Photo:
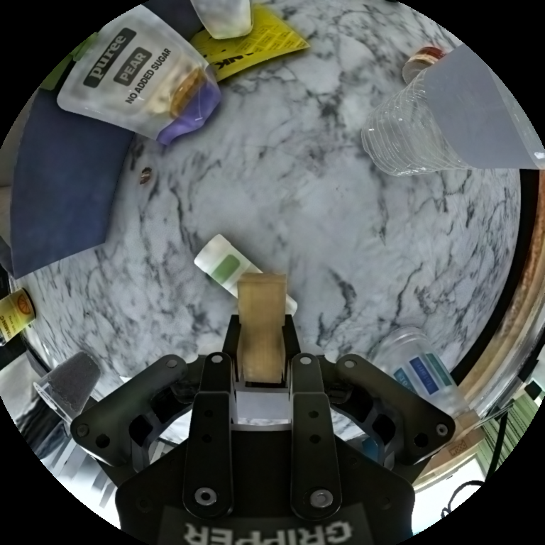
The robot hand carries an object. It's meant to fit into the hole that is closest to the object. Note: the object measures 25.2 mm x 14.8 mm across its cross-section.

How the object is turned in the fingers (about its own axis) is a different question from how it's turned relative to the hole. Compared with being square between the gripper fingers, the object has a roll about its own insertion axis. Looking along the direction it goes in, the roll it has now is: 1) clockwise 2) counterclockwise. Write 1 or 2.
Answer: 1
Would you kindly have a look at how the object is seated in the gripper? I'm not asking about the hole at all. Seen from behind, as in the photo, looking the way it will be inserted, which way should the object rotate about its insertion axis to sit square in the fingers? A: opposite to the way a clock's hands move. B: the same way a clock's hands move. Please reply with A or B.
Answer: A
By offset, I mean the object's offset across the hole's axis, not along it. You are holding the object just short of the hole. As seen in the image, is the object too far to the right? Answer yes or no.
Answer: No
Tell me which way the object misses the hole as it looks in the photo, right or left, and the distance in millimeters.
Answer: Left, 3.1 millimeters
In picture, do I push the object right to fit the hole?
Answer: Yes
